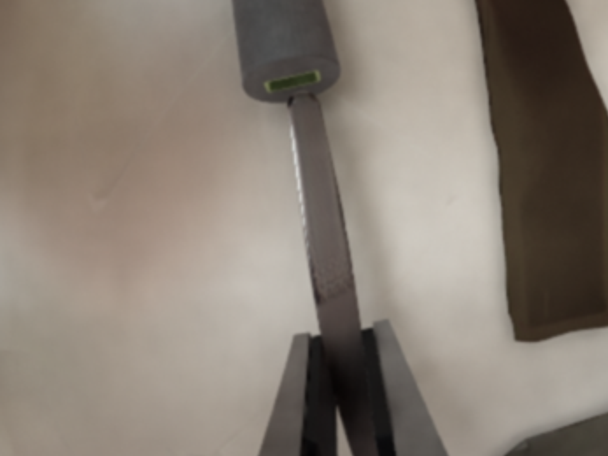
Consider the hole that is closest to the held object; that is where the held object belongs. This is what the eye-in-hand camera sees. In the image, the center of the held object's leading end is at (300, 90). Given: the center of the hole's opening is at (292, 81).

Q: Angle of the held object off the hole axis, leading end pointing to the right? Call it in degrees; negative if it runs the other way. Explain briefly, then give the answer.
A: Leading end at (300, 90)
50 mm back along its center line: (331, 256)
If it were straight, that would be at (334, 255)
The difference has a component of 3.6 px to the left
At about 3.87 px/mm, that's 3.6 / 3.87 = 0.9 mm
Its tail end leans asin(0.9 / 50) = 1° that way, so its leading end points to the right
So: 1
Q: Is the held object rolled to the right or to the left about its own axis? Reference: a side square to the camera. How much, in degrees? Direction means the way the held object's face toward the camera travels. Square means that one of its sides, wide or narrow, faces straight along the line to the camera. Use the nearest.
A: 6 degrees right
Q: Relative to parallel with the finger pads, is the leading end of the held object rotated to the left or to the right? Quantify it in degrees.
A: 1 degree left
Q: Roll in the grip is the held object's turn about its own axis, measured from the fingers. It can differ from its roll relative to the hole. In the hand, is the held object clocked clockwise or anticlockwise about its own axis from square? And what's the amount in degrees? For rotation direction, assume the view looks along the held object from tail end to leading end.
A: 9 degrees clockwise
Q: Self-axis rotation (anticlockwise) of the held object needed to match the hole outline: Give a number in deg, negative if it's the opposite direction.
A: 8
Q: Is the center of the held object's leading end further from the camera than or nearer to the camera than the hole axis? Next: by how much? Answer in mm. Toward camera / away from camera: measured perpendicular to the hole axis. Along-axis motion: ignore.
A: 1.8 mm further
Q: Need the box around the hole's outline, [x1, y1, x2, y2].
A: [266, 71, 317, 91]
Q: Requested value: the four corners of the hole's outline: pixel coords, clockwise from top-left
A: (266, 82), (315, 71), (317, 81), (270, 91)
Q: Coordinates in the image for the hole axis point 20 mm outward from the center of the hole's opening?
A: (305, 143)
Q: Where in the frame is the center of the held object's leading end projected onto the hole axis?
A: (294, 89)
